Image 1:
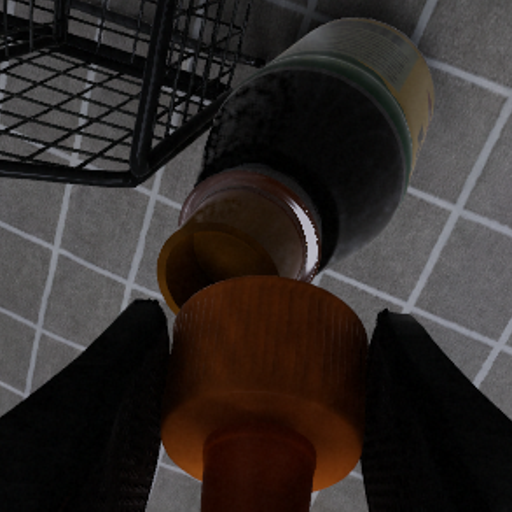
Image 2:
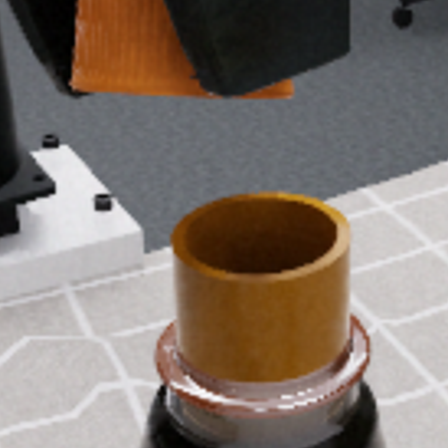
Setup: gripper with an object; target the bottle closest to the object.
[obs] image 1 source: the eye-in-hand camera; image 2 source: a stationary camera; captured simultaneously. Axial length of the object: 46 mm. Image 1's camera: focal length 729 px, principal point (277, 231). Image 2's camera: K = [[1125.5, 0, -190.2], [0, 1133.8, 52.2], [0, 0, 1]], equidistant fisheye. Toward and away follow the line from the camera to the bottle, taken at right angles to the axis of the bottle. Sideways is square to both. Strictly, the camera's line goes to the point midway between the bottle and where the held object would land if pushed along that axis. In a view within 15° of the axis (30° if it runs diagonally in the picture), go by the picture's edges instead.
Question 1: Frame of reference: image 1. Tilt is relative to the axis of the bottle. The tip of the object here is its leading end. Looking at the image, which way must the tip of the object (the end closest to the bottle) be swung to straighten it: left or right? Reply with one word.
right
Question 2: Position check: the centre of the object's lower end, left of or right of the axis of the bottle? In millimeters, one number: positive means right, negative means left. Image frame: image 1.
13.2
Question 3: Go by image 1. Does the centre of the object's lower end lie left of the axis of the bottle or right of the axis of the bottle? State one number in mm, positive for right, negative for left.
13.2
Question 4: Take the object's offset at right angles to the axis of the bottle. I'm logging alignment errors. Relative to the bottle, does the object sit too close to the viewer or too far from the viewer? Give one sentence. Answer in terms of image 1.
It sits too close to the viewer.
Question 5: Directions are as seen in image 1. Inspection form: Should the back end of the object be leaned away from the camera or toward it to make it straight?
The back end should be leaned 11° toward the camera.
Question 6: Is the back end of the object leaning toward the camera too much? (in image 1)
No
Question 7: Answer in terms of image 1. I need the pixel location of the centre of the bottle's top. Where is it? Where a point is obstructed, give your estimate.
(217, 283)
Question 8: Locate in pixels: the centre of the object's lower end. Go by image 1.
(270, 340)
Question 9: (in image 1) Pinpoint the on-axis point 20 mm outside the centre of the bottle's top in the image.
(176, 339)
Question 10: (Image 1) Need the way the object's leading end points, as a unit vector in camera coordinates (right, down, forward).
[0.07, -0.68, 0.73]
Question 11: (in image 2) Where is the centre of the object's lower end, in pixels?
(181, 93)
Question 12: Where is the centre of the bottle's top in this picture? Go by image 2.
(261, 234)
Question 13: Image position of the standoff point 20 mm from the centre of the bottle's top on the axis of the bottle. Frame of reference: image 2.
(256, 96)
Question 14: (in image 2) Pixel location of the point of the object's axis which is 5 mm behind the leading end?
(183, 57)
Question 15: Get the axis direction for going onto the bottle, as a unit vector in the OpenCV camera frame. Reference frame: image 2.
[0.19, 0.94, 0.29]
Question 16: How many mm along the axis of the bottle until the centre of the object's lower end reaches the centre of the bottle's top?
16.7 mm
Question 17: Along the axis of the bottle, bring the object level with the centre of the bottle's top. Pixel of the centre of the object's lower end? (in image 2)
(189, 200)
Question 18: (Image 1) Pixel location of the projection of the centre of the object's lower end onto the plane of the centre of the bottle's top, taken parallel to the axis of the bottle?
(295, 292)
